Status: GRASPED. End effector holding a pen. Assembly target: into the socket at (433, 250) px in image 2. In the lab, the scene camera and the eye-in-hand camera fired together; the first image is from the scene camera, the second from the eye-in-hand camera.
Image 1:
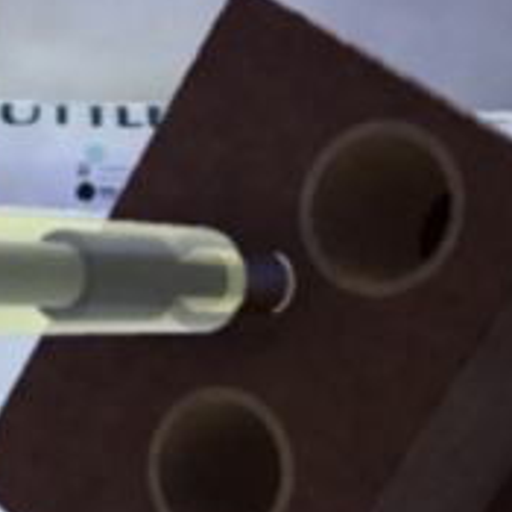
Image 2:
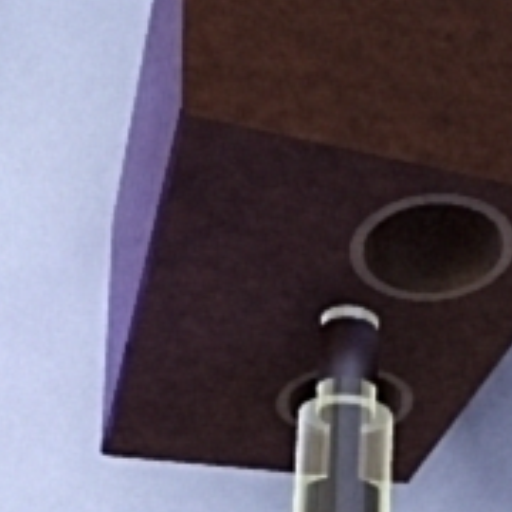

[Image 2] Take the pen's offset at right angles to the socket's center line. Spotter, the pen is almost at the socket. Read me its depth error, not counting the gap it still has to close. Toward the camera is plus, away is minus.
-9.0 mm
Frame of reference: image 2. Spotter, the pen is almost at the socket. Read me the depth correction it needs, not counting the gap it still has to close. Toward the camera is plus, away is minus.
+9.0 mm
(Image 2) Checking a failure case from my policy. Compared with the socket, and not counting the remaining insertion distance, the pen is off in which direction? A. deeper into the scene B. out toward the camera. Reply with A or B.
A
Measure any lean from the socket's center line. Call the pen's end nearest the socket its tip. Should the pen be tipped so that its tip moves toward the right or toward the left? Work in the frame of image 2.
Its tip should move toward the left.
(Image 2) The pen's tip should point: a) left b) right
a
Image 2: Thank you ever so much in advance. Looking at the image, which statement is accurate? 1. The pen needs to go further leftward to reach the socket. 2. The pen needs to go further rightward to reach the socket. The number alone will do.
2
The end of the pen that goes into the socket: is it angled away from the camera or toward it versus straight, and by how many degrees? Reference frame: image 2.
Toward the camera, 5°
